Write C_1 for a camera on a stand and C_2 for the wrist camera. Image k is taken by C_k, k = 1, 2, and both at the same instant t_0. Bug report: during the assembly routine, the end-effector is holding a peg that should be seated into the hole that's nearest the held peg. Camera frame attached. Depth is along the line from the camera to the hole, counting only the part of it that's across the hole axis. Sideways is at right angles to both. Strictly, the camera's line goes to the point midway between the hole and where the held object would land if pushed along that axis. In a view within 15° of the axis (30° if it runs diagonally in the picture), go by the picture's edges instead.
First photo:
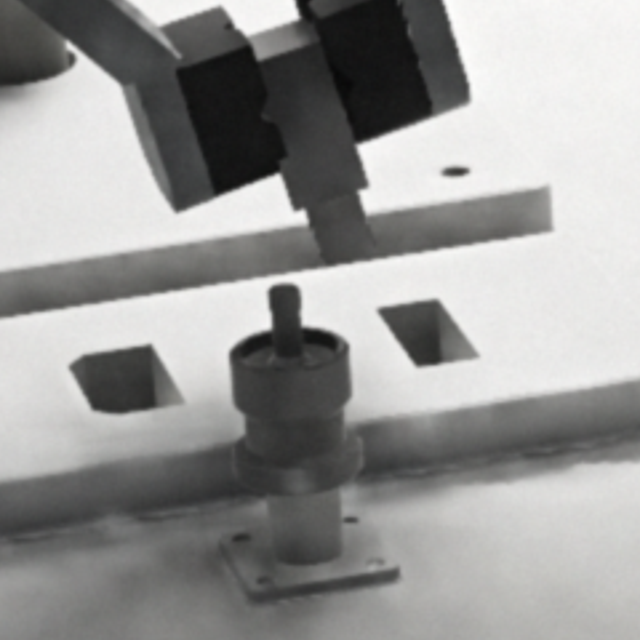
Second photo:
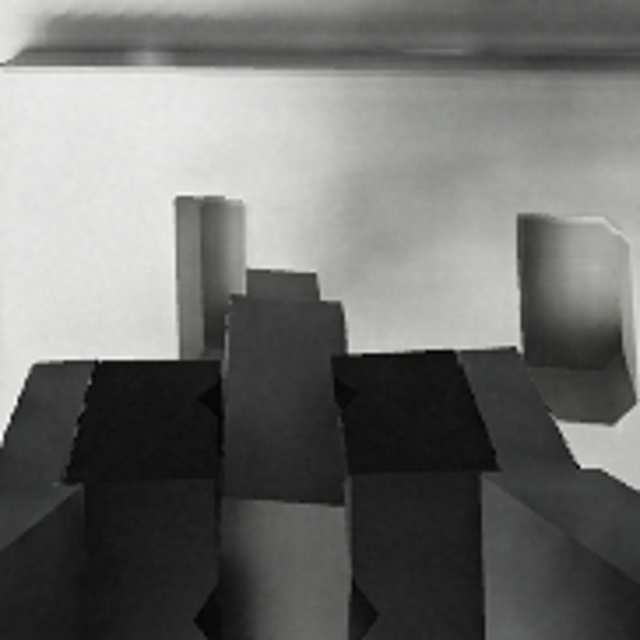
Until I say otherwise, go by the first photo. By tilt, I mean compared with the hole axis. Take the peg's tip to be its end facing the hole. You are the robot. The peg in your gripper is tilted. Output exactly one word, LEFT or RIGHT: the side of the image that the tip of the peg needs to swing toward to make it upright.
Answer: LEFT
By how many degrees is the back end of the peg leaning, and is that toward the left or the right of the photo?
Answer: 12°, toward the left.
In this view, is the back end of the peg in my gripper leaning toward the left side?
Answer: Yes
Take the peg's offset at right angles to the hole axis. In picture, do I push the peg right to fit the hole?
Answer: Yes
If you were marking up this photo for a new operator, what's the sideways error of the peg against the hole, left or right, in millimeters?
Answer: Left, 9 mm
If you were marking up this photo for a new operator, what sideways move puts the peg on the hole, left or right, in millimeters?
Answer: Right, 9 mm
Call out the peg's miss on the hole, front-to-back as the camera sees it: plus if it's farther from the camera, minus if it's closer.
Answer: -2 mm
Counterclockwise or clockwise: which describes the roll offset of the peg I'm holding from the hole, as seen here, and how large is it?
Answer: Clockwise, 6°.
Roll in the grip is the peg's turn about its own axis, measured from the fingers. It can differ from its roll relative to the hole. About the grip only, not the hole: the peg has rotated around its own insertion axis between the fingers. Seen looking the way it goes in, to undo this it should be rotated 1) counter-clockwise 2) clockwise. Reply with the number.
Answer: 1
